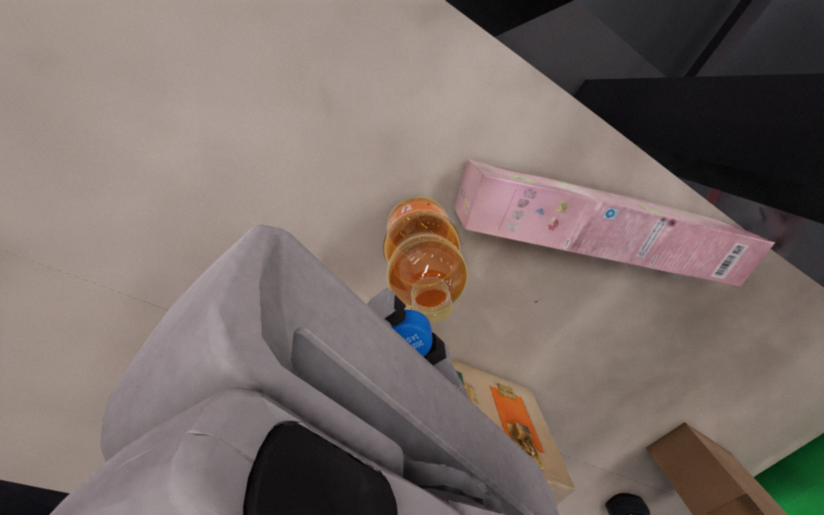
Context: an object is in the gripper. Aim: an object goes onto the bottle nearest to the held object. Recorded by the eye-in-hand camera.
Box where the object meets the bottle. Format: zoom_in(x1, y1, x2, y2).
zoom_in(320, 250, 490, 420)
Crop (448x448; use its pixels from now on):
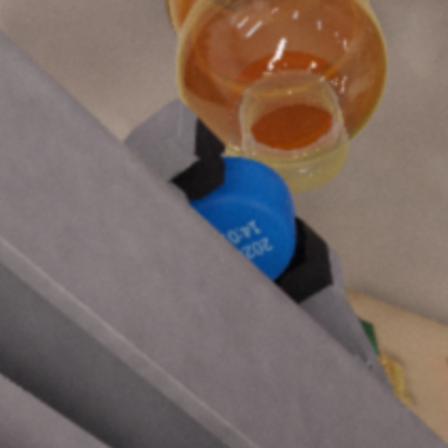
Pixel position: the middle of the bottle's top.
(293,135)
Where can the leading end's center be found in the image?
(230,206)
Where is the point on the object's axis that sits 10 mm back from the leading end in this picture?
(231,235)
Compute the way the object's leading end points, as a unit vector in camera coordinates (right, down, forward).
[-0.03, -0.44, 0.90]
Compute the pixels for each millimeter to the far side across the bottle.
3.4
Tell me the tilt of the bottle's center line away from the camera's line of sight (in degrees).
35
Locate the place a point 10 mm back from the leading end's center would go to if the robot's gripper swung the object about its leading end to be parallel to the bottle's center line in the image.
(232,235)
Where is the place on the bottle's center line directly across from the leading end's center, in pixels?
(303,188)
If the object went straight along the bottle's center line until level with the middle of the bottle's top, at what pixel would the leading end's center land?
(227,152)
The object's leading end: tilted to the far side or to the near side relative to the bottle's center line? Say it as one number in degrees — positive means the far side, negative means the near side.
0
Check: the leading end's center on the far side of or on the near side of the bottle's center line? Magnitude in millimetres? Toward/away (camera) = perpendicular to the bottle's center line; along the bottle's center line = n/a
2.6 mm to the far side
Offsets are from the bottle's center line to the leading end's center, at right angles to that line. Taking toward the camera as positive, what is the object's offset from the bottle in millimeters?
-2.6 mm
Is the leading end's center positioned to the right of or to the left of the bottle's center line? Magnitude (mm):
16.7 mm left
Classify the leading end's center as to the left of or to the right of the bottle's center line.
Left
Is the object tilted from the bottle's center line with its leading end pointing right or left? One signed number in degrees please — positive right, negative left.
+1
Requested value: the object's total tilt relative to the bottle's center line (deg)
1
